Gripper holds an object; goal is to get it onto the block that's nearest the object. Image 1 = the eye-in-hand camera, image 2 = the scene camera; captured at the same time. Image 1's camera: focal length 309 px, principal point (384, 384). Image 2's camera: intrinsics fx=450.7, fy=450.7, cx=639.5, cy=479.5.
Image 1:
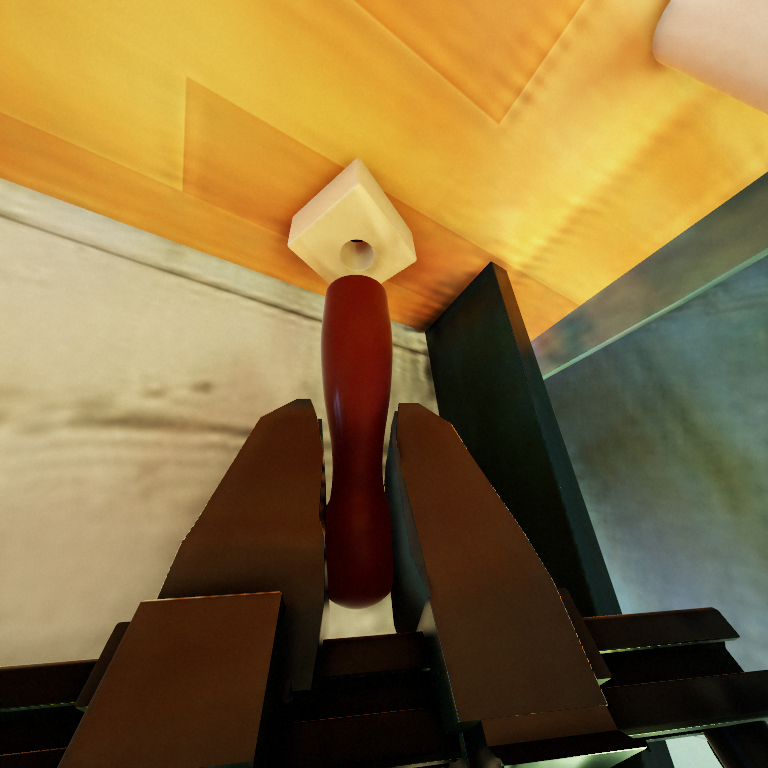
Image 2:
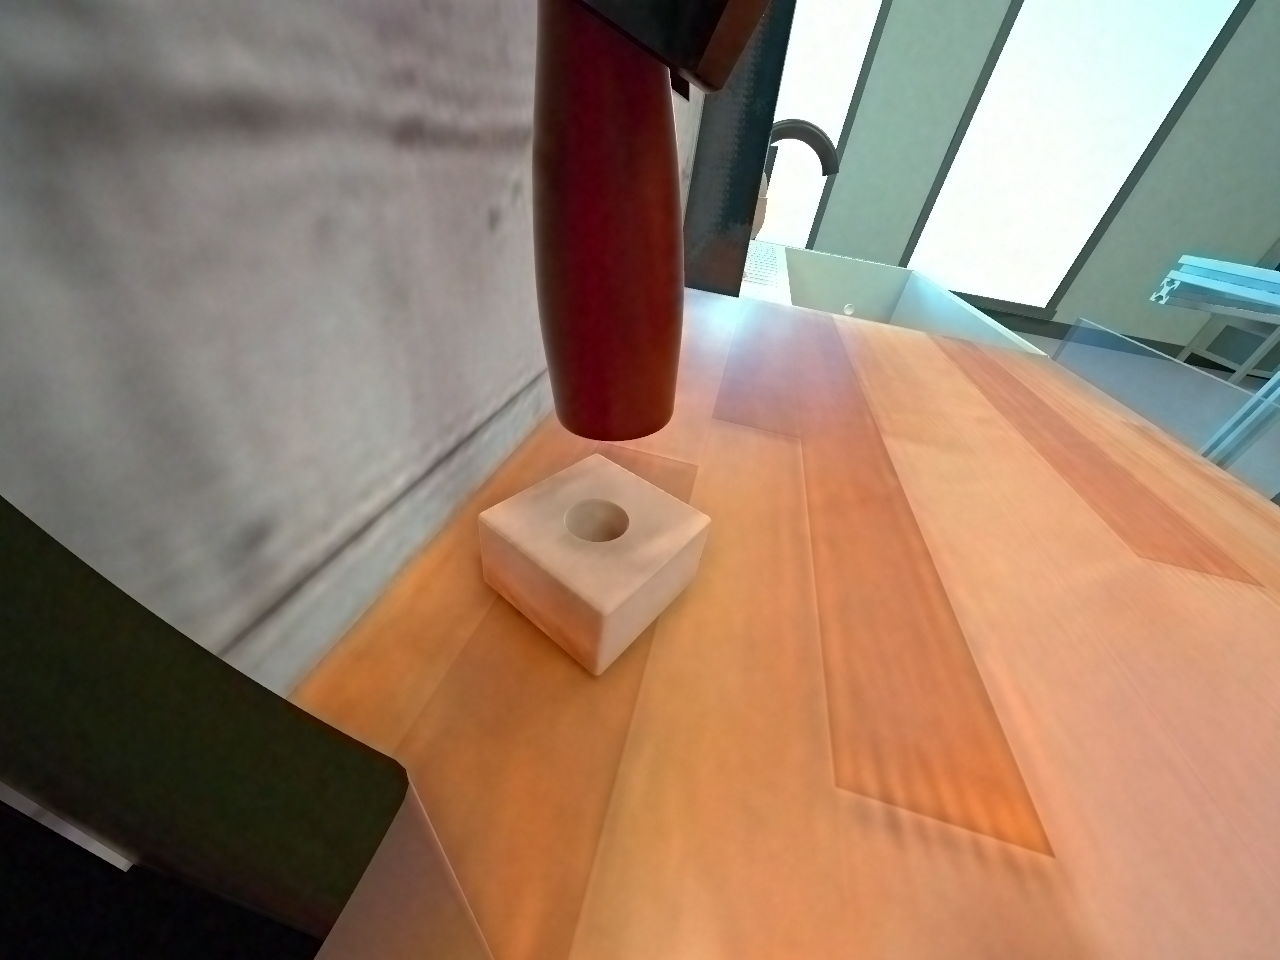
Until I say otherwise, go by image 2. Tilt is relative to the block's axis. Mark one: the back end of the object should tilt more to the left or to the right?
right
